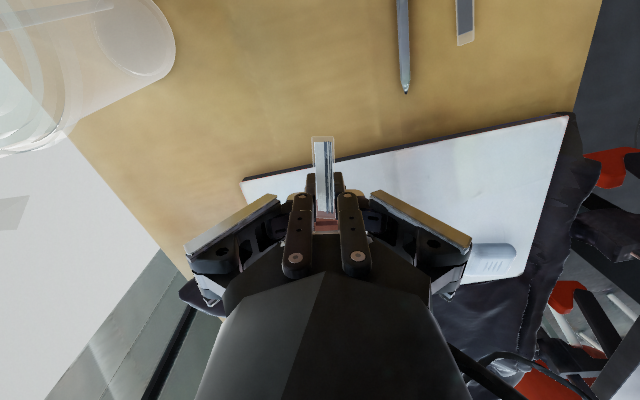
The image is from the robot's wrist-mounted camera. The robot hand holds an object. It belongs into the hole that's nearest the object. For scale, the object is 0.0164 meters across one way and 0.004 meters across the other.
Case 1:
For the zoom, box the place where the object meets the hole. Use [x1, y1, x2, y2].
[290, 140, 390, 240]
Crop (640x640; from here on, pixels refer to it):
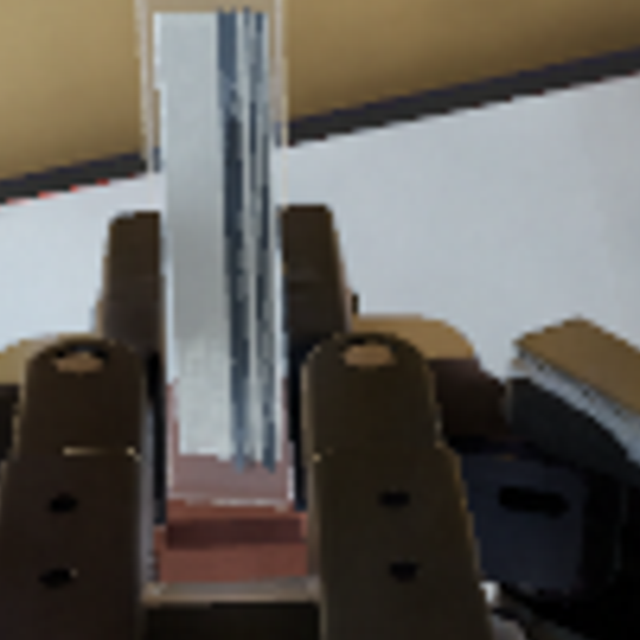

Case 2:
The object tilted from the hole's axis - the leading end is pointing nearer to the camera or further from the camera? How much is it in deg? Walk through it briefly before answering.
If it were straight, the object would be seen about 53° from end-on
It's seen about 60° from end-on
Its back end leans 60 - 53 = 7° further from the camera, so its leading end points nearer to the camera
Answer: nearer, 7 degrees

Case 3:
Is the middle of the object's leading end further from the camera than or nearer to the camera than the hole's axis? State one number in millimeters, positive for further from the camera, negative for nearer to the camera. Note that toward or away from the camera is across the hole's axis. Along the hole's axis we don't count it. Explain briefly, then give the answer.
Leading end at (230,497), hole at (233,533)
Gap along the axis ≈ 4.2 mm
Pushed straight in, it lands at (231,523)
Its miss has a component of 9.7 px further from the camera
Scale that way ≈ 4.68 px/mm
Offset = 9.7 / 4.68 = 2.1 mm
Answer: 2.1

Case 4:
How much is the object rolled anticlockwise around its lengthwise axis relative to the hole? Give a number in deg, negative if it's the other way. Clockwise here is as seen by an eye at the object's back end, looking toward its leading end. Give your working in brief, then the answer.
Across its leading end, its midline runs from (169,493) to (292,502)
Matched to the hole, that would run from (168,500) to (293,495)
So it's rolled about 12° clockwise
Answer: -12

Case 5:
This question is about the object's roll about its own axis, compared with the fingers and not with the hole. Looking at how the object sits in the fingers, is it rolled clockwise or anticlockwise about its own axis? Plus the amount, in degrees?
clockwise, 12 degrees

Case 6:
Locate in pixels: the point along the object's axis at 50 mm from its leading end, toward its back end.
(214,126)

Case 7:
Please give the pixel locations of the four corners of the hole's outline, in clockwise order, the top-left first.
(164,521), (302,516), (305,544), (163,549)

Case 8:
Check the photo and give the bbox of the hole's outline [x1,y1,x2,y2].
[163, 516, 305, 549]

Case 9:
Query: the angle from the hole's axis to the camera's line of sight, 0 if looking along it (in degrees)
52 degrees

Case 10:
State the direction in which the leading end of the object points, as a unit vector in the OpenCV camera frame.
[0.05, 0.90, 0.43]

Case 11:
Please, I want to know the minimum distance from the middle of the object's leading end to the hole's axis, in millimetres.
2.1 mm
